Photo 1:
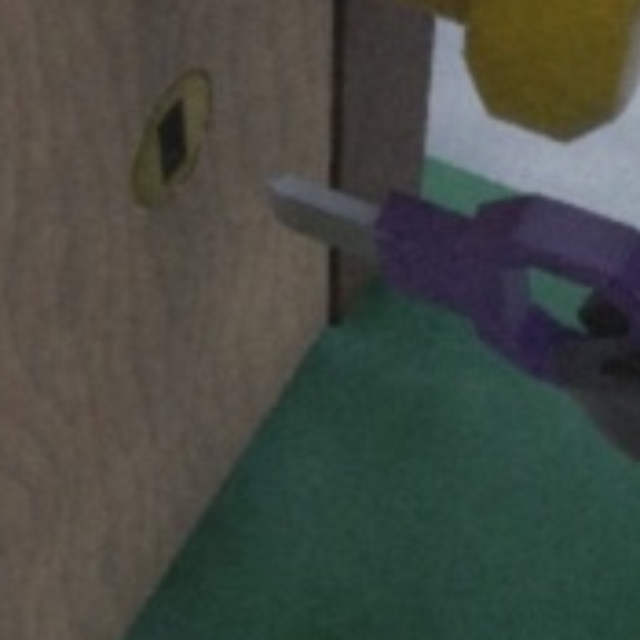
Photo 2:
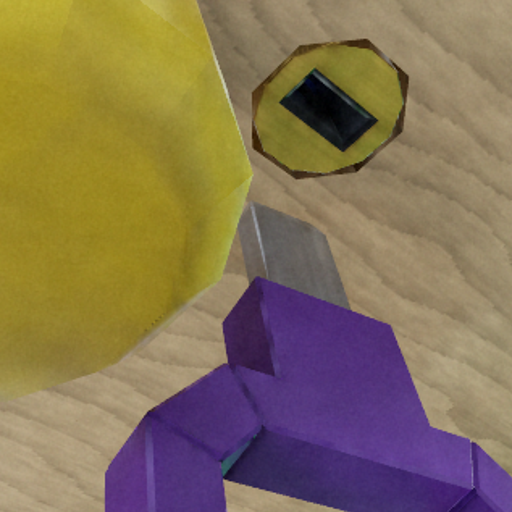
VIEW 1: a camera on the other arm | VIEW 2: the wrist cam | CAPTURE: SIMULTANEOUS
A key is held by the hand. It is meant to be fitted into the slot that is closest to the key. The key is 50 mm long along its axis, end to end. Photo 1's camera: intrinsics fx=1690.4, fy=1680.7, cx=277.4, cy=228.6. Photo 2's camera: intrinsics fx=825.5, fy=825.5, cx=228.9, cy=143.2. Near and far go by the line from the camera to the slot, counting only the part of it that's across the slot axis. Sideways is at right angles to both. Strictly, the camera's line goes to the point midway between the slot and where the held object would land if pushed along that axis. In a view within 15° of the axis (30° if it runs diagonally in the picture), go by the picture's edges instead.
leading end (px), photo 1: [270, 195]
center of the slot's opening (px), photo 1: [172, 141]
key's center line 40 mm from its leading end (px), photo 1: [595, 314]
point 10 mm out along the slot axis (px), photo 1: [242, 171]
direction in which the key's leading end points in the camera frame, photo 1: [-0.88, -0.33, 0.35]
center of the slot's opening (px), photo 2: [328, 112]
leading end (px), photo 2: [278, 216]
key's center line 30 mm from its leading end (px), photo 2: [348, 472]
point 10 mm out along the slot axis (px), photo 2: [352, 161]
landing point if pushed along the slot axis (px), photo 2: [245, 120]
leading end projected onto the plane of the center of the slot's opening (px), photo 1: [138, 140]
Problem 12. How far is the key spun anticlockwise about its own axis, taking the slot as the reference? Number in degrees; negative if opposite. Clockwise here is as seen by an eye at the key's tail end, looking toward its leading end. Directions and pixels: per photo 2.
15
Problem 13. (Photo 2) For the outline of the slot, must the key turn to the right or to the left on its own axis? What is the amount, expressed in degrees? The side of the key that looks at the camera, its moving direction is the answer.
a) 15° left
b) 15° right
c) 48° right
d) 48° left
b
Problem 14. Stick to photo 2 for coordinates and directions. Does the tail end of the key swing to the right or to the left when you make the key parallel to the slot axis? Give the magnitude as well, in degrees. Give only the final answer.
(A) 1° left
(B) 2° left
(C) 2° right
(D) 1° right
C
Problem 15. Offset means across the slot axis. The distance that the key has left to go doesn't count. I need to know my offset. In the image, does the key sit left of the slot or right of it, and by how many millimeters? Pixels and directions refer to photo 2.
Left of it, 9.5 mm
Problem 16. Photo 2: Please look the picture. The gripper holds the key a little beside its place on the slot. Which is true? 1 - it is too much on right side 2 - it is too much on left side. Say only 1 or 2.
2
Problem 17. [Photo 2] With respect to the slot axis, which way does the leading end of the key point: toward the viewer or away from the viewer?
away
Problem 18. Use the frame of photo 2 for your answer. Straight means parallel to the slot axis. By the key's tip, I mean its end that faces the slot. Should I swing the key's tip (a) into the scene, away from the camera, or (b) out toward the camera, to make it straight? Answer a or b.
b
